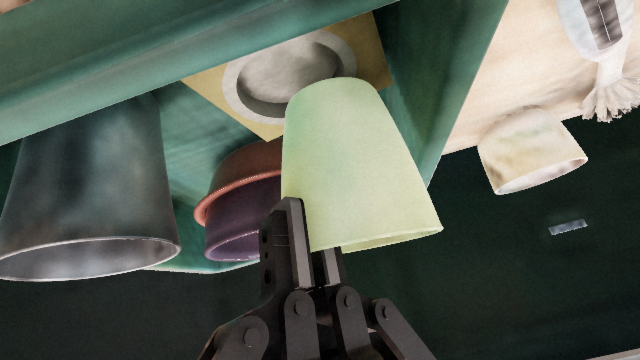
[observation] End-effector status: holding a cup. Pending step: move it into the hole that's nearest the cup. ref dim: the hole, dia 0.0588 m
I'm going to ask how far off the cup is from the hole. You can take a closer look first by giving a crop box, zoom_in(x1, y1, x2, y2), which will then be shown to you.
zoom_in(110, 0, 460, 350)
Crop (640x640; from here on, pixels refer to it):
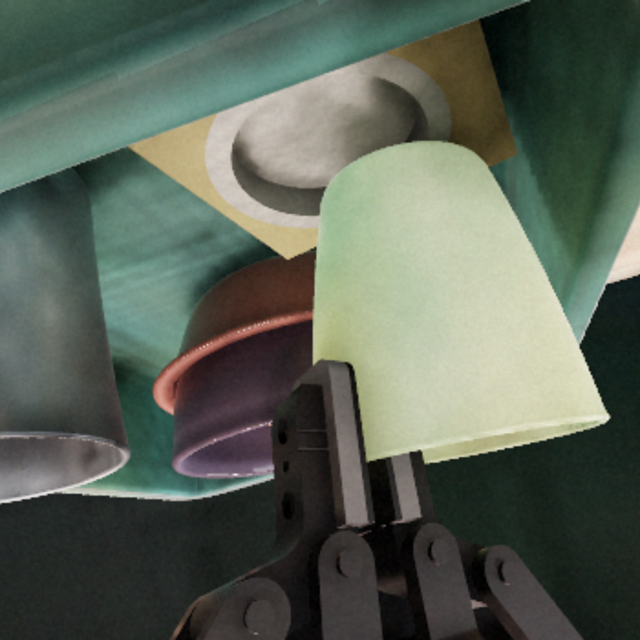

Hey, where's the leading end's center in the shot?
(403, 191)

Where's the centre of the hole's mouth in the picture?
(332, 156)

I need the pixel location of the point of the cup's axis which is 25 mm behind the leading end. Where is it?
(419, 262)

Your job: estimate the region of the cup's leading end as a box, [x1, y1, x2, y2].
[321, 137, 485, 231]

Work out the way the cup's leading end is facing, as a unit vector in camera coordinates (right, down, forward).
[-0.18, -0.94, 0.29]

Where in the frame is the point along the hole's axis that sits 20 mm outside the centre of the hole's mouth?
(347, 211)

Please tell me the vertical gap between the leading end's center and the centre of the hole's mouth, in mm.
8

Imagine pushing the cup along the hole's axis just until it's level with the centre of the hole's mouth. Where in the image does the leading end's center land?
(397, 171)

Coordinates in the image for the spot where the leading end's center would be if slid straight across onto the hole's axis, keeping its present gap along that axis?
(338, 176)

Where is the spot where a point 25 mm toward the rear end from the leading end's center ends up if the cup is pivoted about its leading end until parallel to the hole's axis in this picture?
(424, 257)

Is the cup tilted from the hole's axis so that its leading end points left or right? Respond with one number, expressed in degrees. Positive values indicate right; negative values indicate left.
4

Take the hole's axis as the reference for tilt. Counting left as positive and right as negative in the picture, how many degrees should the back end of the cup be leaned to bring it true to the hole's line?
-4°

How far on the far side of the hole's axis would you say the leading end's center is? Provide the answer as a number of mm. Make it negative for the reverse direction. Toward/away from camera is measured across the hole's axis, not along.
16

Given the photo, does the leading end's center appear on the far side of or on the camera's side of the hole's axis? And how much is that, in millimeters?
16 mm to the far side

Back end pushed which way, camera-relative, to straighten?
Toward the camera.

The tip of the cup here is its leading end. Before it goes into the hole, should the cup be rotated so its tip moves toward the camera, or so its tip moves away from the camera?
It should be rotated so its tip moves away from the camera.

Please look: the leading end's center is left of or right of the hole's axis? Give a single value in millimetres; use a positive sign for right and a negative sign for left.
18

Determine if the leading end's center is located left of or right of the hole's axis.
Right
